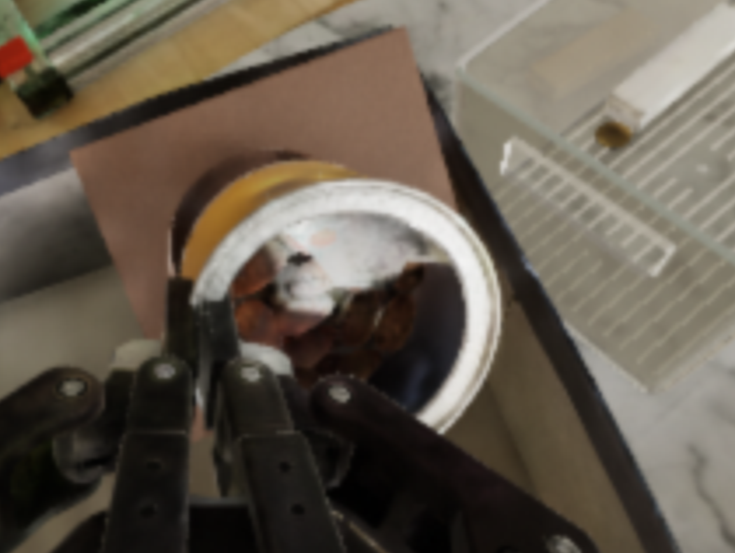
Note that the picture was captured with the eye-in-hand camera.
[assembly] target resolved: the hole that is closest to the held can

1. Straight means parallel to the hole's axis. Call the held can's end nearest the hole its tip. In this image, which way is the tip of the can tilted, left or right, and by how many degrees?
Left, 4.9 degrees
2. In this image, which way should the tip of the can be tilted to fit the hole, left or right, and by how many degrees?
Right, 4.9 degrees
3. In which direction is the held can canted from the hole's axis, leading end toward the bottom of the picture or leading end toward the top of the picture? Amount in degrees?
up, 6.1°
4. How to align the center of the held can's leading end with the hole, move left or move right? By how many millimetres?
left, 5 mm
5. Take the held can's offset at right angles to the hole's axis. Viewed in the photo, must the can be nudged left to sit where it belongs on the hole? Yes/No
Yes
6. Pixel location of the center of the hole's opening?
(272, 254)
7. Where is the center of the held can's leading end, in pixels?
(298, 278)
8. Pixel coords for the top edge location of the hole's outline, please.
(273, 146)
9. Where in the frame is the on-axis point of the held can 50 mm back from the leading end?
(339, 328)
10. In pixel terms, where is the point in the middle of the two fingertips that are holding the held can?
(194, 307)
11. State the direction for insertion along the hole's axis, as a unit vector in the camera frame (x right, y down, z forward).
[-0.06, -0.21, 0.98]
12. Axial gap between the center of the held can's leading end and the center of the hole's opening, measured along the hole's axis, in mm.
Unclear from nearly end-on: roughly 27 to 54 mm. A side view would settle it.
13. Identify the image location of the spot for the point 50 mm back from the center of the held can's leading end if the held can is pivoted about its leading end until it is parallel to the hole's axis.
(325, 311)
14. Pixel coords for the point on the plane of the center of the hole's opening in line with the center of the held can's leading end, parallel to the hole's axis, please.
(284, 263)
